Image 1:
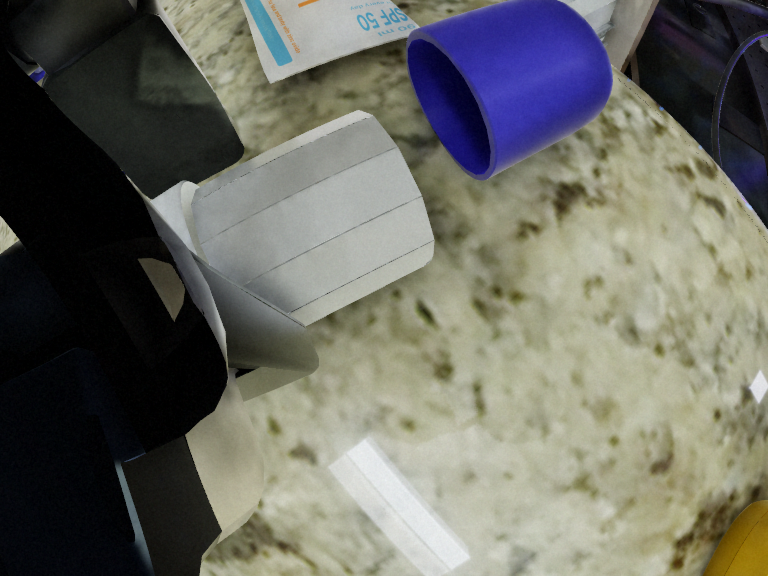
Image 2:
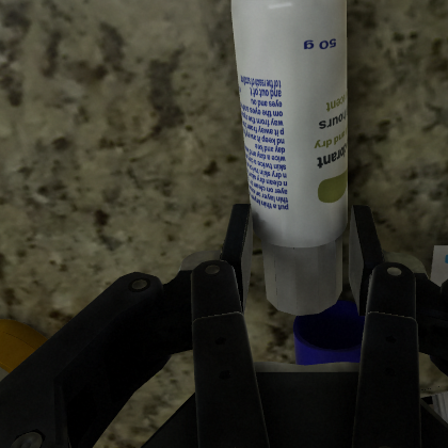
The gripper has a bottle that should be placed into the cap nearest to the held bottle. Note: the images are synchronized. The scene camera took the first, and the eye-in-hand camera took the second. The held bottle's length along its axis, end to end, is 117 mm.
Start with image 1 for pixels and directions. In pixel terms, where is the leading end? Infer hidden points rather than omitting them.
(392, 187)

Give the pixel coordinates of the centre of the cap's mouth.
(446, 108)

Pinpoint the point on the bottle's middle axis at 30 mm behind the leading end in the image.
(251, 257)

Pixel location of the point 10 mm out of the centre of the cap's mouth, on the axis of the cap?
(407, 126)

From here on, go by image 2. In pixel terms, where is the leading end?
(303, 287)

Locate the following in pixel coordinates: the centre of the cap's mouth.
(334, 323)

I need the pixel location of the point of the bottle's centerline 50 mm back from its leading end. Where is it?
(298, 183)

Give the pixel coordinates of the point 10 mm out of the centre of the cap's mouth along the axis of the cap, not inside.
(334, 304)

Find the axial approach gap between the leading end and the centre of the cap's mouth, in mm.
20.4 mm

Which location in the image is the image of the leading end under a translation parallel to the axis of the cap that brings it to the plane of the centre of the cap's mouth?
(305, 328)

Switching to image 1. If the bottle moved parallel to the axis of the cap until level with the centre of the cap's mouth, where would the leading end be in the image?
(480, 142)

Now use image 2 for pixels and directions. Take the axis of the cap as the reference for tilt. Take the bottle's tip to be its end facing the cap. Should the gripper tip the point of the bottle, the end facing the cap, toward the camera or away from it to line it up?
Toward the camera

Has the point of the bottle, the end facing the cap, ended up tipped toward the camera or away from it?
Away from it

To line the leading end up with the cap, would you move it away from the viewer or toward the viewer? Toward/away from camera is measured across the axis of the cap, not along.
Away

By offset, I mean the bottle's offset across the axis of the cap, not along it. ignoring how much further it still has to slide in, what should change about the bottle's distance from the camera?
make it farther

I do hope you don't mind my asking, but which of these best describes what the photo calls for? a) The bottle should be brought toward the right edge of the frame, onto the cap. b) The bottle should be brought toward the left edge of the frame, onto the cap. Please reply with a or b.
a

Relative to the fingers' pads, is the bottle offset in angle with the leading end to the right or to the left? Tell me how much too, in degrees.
Right, 4°

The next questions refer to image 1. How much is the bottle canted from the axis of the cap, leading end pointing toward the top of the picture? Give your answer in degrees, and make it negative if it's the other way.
-4

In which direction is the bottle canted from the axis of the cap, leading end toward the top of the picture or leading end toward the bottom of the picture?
Down

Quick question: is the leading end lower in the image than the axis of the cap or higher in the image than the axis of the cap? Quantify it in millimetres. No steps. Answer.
Lower, 9.9 mm

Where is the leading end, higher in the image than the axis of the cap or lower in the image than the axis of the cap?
Lower
